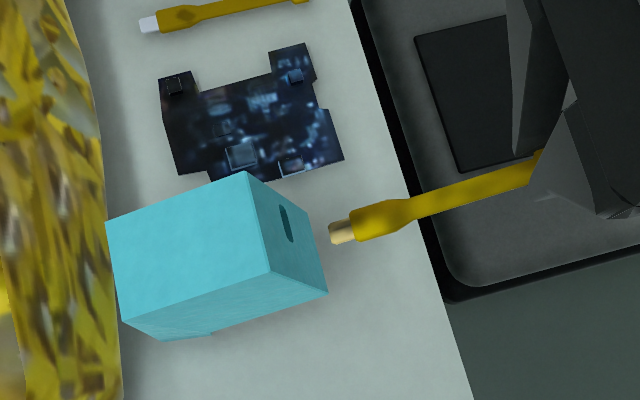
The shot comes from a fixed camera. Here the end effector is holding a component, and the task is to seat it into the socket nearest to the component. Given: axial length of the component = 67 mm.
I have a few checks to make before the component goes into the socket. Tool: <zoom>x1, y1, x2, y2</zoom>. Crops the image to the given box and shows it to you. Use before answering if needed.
<zoom>220, 140, 440, 360</zoom>
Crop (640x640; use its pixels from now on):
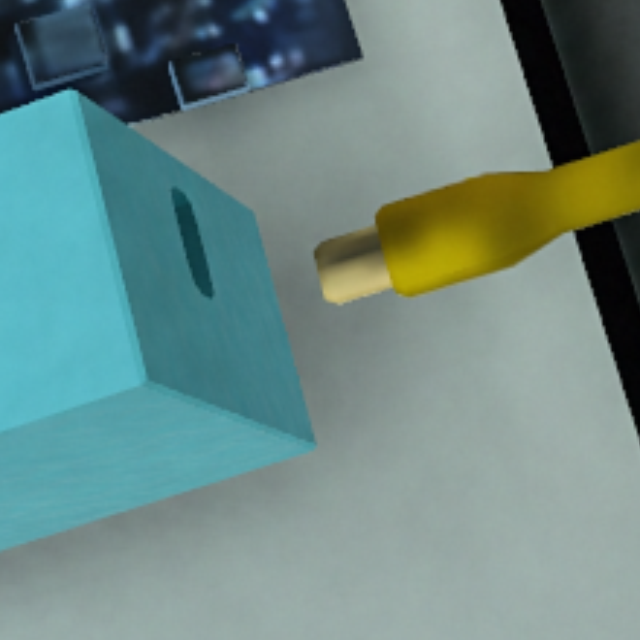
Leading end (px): (320, 275)
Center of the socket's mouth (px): (192, 242)
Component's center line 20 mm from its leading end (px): (514, 215)
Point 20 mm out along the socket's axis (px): (375, 178)
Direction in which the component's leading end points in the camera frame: [-0.93, 0.30, 0.22]
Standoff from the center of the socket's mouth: 12.3 mm
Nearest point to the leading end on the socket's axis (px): (304, 203)
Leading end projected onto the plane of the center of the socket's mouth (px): (206, 314)
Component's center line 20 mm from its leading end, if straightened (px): (512, 210)
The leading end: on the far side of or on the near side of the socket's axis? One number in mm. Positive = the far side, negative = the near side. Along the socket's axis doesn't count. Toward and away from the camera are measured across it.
-4.0
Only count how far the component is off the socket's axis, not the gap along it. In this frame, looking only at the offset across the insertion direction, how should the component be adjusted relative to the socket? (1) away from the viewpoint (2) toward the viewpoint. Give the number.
1
